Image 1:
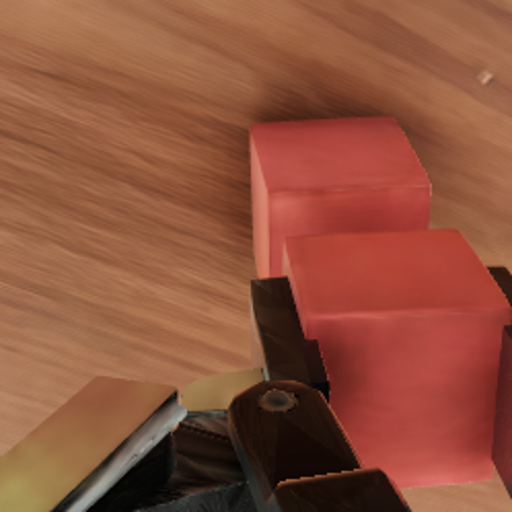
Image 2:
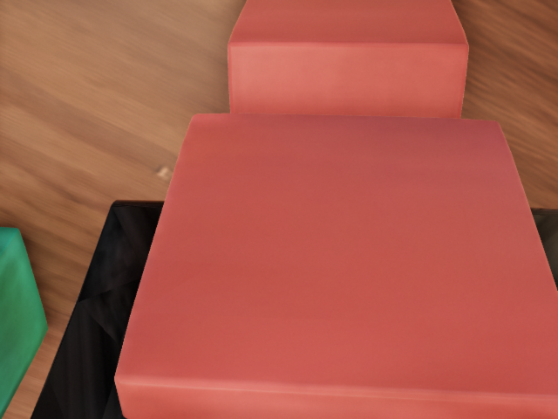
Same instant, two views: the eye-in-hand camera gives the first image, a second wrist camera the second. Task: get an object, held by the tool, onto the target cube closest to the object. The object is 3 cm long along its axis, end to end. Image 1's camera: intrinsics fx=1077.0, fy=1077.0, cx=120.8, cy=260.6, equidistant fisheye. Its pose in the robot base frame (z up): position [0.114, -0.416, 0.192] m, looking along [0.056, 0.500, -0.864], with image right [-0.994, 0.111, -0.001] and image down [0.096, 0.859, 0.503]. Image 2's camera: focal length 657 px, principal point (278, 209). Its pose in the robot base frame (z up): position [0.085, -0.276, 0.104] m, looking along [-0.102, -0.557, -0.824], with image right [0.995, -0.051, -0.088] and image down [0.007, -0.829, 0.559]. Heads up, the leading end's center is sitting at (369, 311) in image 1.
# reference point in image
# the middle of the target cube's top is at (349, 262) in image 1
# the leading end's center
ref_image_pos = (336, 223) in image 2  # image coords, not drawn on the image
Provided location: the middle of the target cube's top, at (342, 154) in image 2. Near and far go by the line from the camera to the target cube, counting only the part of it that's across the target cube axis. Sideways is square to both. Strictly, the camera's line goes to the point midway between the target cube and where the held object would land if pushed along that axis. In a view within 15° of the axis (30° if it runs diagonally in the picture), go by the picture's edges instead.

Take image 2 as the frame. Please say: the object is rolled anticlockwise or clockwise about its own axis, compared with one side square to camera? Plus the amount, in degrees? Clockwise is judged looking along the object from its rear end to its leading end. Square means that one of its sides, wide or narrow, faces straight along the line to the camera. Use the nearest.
clockwise, 3 degrees
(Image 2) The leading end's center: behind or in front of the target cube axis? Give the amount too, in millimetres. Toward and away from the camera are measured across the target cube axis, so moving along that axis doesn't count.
in front, 0.3 mm
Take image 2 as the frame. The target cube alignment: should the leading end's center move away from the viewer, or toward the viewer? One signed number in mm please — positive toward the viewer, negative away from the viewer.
-0.3
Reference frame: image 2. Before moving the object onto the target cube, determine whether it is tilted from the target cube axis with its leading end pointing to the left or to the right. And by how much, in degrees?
left, 1 degree
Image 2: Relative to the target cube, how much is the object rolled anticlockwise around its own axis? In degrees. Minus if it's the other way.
-1
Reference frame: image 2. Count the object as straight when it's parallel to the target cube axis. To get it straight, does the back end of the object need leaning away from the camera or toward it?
Toward the camera
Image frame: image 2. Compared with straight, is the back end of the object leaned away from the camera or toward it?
Away from the camera
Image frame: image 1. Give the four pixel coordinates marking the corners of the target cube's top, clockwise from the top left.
(267, 192), (433, 181), (422, 325), (269, 337)
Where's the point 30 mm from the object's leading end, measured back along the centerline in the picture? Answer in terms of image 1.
(406, 401)
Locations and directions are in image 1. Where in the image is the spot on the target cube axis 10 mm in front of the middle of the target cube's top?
(360, 292)
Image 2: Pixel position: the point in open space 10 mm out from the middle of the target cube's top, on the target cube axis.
(341, 197)
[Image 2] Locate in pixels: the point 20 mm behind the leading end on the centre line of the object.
(336, 383)
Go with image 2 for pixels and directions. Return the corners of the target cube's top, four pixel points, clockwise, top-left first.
(222, 40), (473, 43), (442, 251), (237, 243)
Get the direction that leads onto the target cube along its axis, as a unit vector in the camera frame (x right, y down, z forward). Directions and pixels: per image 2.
[0.09, -0.56, 0.82]
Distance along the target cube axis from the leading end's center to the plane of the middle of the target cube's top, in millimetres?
15.7 mm
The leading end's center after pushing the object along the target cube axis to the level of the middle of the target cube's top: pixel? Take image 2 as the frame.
(338, 152)
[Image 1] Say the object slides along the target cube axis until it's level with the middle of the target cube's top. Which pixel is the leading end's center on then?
(352, 263)
